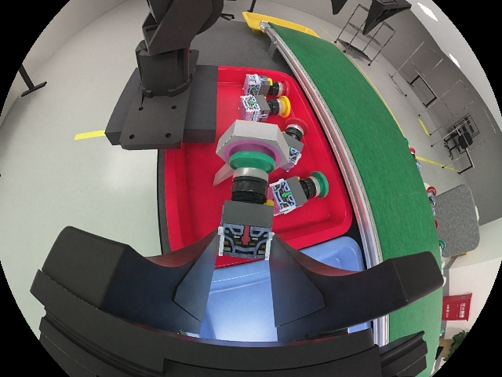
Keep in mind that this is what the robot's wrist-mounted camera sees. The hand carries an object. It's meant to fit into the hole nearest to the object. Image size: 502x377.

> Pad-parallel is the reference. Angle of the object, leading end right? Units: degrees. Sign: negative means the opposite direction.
1
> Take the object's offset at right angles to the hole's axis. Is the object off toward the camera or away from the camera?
toward the camera
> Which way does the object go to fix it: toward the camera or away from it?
Away from the camera, 3.3 mm.
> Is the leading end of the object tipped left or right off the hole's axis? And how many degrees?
left, 1°
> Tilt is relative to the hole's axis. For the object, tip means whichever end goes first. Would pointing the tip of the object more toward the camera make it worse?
Yes
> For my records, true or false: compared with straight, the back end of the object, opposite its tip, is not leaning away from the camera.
False
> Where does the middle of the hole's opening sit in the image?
[252, 157]
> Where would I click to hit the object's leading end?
[252, 158]
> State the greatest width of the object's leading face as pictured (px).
41 px
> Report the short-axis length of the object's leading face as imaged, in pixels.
17 px
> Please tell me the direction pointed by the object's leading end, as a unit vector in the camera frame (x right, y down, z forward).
[0.10, -0.96, 0.25]
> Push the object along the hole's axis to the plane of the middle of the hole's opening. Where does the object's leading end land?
[253, 155]
